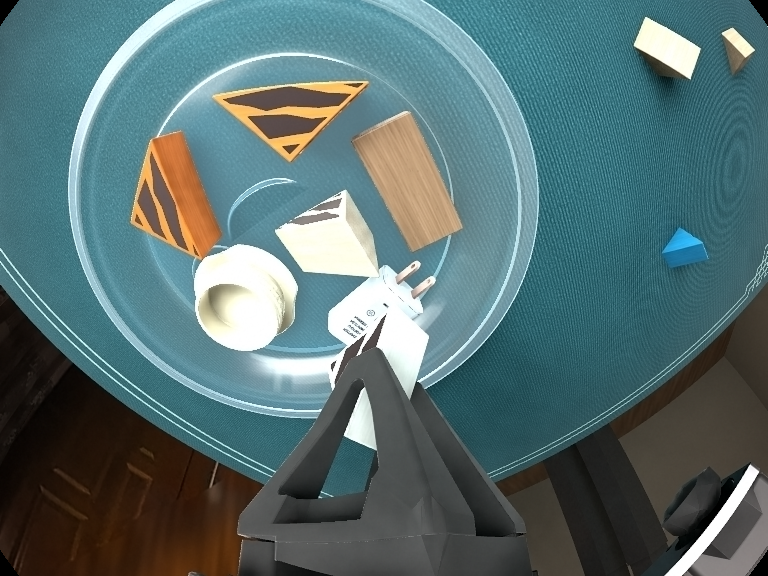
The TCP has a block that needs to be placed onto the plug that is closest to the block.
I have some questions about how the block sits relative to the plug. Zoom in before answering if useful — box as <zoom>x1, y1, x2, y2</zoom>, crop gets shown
<zoom>280, 240, 470, 430</zoom>
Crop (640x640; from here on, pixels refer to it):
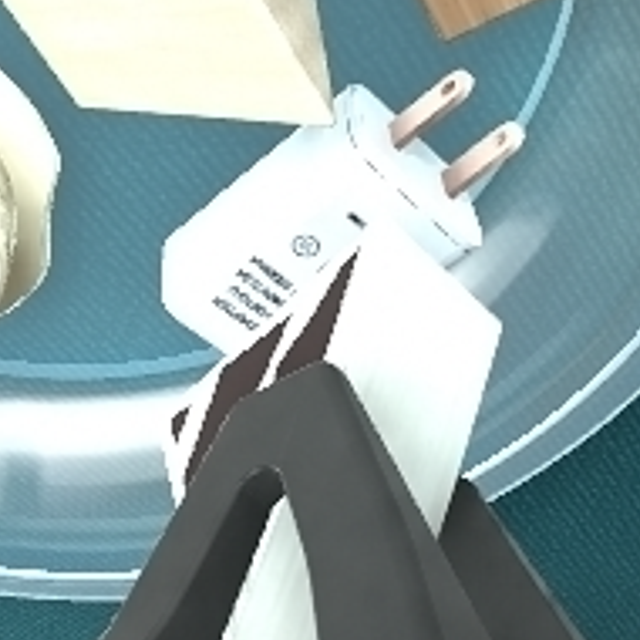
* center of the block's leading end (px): (332,371)
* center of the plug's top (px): (322,282)
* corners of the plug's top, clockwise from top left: (163,313), (371,145), (484,248), (280,396)
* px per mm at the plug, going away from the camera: 5.1
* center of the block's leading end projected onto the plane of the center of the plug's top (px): (322,273)

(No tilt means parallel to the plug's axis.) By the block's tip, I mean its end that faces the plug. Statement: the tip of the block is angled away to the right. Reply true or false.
false

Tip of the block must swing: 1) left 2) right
2

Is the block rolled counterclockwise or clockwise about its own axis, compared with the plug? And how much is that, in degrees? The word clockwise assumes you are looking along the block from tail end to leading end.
clockwise, 3°

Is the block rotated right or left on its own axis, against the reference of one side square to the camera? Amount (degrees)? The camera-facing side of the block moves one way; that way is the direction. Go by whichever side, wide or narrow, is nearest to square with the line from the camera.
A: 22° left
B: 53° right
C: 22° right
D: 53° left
A

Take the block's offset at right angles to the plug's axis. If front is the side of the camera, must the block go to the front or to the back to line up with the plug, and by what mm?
To the back, 1.8 mm.

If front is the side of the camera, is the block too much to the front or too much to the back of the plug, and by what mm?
Too much to the front, 1.8 mm.
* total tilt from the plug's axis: 13°
